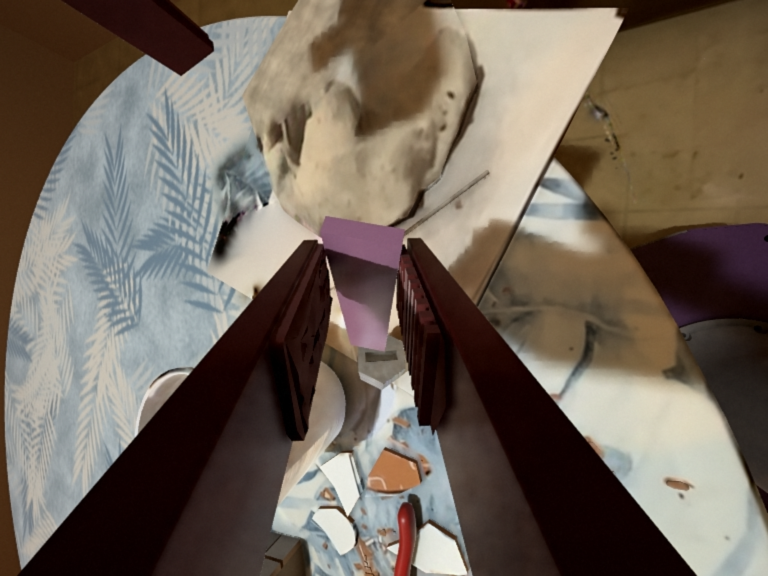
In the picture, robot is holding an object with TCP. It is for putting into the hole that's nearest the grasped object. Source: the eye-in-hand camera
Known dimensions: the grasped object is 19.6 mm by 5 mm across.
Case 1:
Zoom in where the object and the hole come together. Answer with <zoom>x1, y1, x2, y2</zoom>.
<zoom>310, 300, 410, 400</zoom>
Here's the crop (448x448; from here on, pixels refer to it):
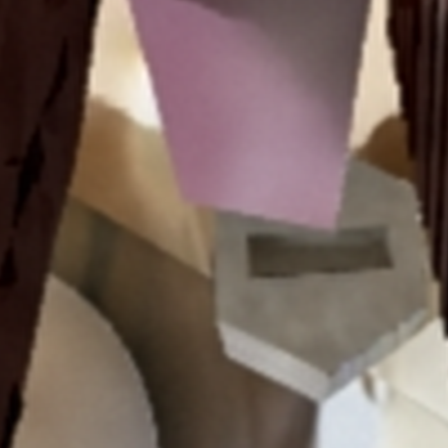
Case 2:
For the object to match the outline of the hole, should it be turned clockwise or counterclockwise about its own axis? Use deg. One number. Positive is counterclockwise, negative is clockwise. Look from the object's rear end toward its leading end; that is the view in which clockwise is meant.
15
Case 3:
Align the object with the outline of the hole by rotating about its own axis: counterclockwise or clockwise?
Counterclockwise
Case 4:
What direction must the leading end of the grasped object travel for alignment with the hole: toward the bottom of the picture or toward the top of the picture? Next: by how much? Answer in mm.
Down, 1.2 mm
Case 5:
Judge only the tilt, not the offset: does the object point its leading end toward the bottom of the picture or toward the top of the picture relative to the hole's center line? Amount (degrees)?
0°
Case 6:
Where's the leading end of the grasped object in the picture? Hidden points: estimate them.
[262, 196]
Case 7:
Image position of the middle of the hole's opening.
[319, 251]
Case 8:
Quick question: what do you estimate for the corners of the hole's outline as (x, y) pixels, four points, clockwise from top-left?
[246, 235], [388, 225], [392, 268], [248, 278]
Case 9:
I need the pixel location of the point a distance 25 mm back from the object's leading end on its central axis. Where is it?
[259, 136]
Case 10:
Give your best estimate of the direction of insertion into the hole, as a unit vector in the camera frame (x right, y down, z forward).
[-0.03, 0.44, 0.90]
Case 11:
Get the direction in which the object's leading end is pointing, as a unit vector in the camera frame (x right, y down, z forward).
[-0.04, 0.45, 0.89]
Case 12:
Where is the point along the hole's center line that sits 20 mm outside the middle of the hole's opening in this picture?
[323, 218]
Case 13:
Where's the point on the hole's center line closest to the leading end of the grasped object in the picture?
[324, 206]
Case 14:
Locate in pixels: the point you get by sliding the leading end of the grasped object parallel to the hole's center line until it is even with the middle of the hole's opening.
[265, 243]
